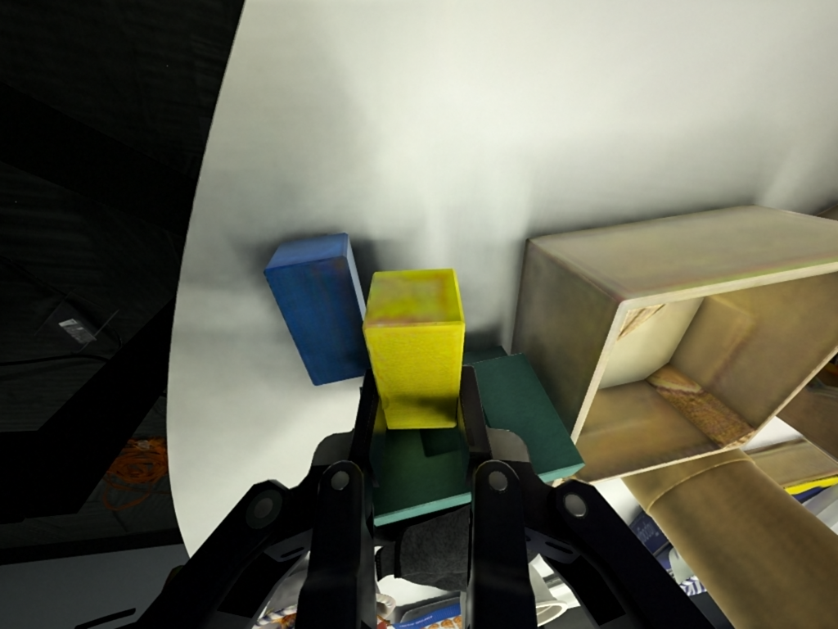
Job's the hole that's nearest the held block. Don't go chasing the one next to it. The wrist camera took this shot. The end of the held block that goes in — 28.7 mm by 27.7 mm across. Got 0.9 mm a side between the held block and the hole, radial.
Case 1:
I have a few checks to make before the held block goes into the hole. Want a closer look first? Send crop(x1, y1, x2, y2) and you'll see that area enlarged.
crop(280, 250, 540, 510)
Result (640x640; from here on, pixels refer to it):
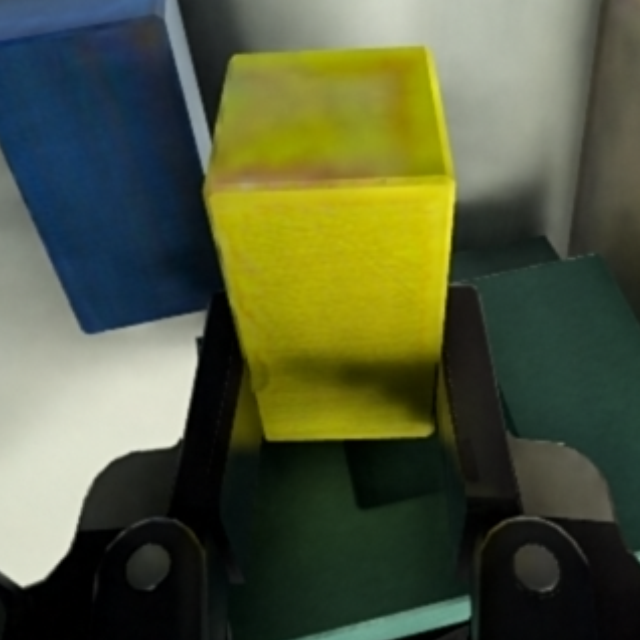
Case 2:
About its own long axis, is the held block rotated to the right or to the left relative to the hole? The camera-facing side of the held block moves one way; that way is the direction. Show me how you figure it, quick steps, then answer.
Across its leading end, its midline runs from (268, 369) to (426, 365)
Matched to the hole, that would run from (269, 383) to (423, 351)
So it's rolled about 11° to the left
Answer: Left
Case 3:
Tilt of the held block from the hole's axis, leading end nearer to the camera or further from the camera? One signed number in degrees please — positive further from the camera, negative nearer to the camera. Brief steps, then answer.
Leading end at (347, 367)
50 mm back along its center line: (330, 163)
If it were straight, that would be at (328, 190)
The difference has a component of 28.2 px further from the camera
At about 5.75 px/mm, that's 28.2 / 5.75 = 4.9 mm
Its back end leans asin(4.9 / 50) = 6° that way, so its leading end points nearer to the camera
Answer: -6
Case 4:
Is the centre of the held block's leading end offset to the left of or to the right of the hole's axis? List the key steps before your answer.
Leading end at (347, 367), hole at (421, 407)
Gap along the axis ≈ 5.9 mm
Pushed straight in, it lands at (348, 381)
Its miss has a component of 72.1 px to the left
Scale that way ≈ 5.43 px/mm
Offset = 72.1 / 5.43 = 13.3 mm
Answer: Left
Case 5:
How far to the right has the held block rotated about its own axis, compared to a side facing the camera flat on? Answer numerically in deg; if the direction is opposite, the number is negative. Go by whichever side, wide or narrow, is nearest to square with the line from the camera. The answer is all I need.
-4
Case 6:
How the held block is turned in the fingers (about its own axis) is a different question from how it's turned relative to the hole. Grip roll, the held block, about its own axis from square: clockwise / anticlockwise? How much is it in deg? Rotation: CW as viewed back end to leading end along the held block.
1 degree anticlockwise
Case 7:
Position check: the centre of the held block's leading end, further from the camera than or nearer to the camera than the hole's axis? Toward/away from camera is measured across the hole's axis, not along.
Further
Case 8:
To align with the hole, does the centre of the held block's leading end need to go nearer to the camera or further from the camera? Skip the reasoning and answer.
Nearer
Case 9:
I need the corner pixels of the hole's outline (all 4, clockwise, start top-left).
(323, 352), (475, 319), (532, 470), (357, 512)
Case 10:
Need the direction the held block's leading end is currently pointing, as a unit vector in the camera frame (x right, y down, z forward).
[0.05, 0.74, 0.67]
